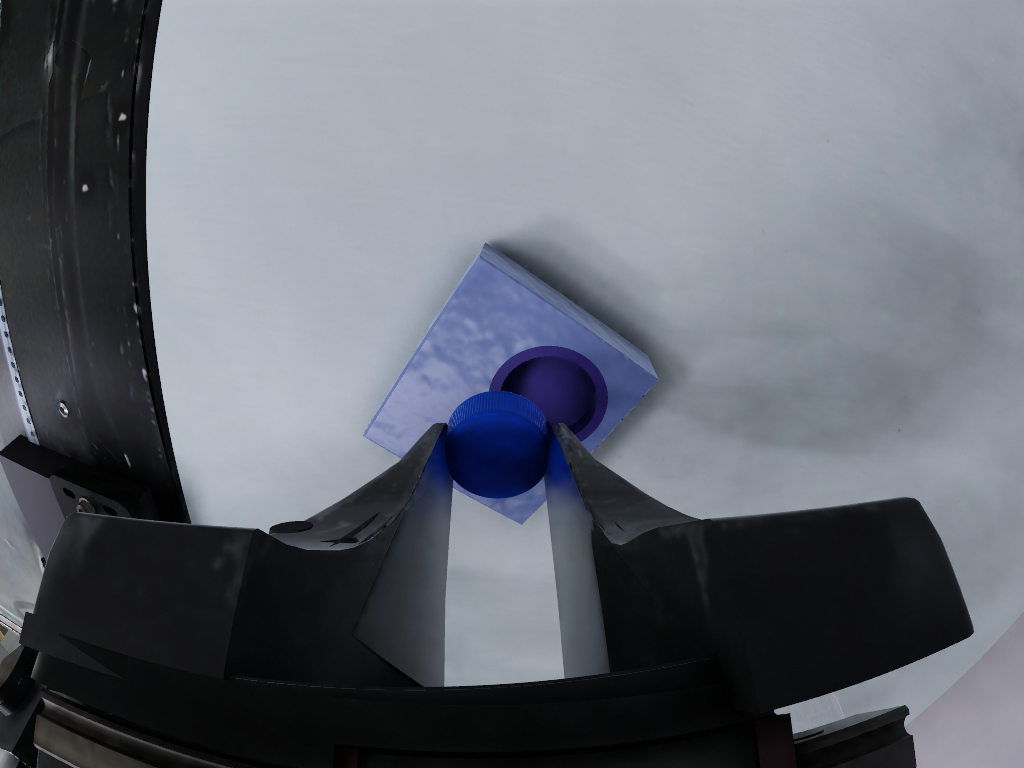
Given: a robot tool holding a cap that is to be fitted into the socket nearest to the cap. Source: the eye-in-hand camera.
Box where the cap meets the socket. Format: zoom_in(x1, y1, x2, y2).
zoom_in(270, 190, 630, 550)
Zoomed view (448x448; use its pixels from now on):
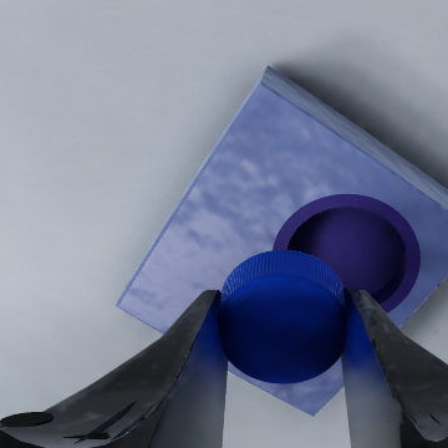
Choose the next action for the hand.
Swing the cap's rear end 3 deg left, pivoting on its leading end. Shift the cap 16 mm right. Then push it straight in.
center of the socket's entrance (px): (346, 262)
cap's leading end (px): (283, 305)
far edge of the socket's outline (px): (342, 313)
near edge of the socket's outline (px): (349, 206)
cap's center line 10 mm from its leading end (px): (282, 329)
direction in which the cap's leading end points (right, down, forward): [-0.01, -0.45, 0.89]
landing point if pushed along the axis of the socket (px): (288, 259)
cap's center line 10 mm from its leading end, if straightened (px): (280, 329)
